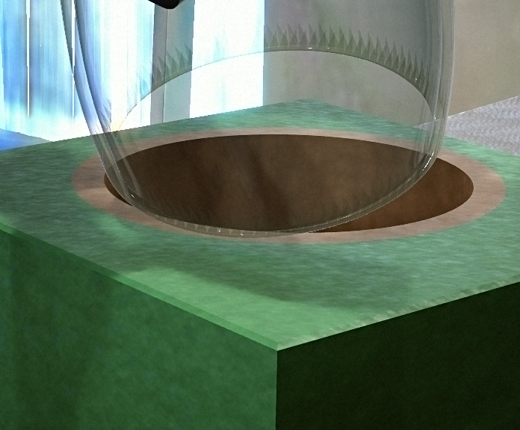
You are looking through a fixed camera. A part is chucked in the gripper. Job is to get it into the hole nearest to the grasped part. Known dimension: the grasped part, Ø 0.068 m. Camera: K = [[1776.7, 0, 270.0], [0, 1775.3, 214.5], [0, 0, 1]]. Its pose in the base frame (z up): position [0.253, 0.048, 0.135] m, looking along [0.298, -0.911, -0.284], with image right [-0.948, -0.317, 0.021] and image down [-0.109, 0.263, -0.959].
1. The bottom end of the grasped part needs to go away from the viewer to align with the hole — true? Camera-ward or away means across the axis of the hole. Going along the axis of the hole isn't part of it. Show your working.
Bottom at x=273, y=136, hole at x=288, y=178
Gap along the axis ≈ 12.2 mm
Pushed straight in, it lands at x=271, y=200
Its miss has a component of 21.7 px toward the viewer
Scale that way ≈ 1.42 px/mm
Offset = 21.7 / 1.42 = 15.3 mm
Answer: yes

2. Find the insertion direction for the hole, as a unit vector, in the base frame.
[0.00, 0.00, -1.00]

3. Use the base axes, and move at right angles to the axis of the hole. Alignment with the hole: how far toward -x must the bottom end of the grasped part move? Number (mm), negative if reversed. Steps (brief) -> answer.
Move to the right ≈ 3.1 mm, along [-0.95, -0.31, 0.00]
Move away from the viewer ≈ 15.3 mm, along [0.31, -0.95, 0.00]
x: 3.1 × -0.95 + 15.3 × 0.31 = 1.8 mm
Answer: -1.8

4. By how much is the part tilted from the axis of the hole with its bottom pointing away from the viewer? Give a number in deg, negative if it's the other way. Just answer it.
20

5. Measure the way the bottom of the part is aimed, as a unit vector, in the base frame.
[0.00, -0.36, -0.93]

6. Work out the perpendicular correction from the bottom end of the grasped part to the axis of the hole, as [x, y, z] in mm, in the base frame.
[1.7, -15.5, 0.0]

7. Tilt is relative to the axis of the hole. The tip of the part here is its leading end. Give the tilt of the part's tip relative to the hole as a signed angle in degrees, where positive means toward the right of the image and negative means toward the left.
+6°

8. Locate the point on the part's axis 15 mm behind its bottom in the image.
x=265, y=67

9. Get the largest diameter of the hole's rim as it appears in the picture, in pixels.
370

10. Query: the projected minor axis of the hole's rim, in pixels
98

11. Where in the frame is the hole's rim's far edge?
x=288, y=134

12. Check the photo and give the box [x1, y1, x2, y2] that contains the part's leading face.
[102, 46, 445, 241]

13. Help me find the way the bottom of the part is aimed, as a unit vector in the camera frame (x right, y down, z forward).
[0.09, 0.80, 0.59]

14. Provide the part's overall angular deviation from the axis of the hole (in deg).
21
